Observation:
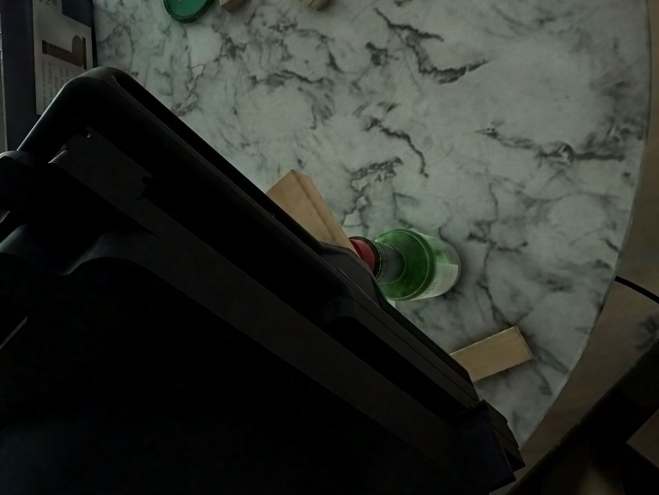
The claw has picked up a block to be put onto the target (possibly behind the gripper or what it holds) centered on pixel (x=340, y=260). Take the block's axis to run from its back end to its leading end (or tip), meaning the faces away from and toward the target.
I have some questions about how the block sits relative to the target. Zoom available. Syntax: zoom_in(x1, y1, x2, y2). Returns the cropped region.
zoom_in(200, 110, 450, 360)
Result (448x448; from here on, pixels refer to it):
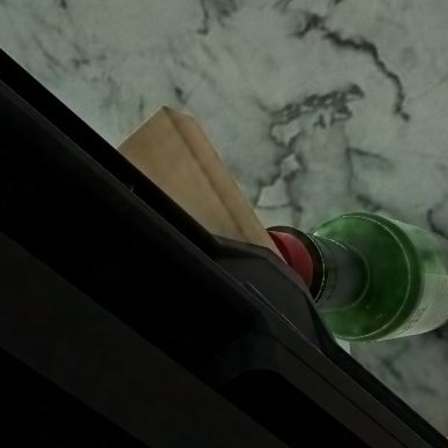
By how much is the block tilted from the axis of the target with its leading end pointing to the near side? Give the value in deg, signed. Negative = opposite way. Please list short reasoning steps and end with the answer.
If it were straight, the block would be seen about 28° from end-on
It's seen about 27° from end-on
Its back end leans 28 - 27 = 1° to the near side, so its leading end points to the far side
Answer: -1
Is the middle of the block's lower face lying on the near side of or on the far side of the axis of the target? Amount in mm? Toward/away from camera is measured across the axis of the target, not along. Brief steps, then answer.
Leading end at (233, 271), target at (252, 270)
Gap along the axis ≈ 26.0 mm
Pushed straight on, it lands at (278, 274)
Its miss has a component of 26.3 px to the near side
Scale that way ≈ 3.39 px/mm
Offset = 26.3 / 3.39 = 7.8 mm
Answer: near side, 7.8 mm
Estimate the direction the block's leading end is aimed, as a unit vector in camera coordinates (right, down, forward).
[0.45, 0.05, 0.89]
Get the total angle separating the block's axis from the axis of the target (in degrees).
1°
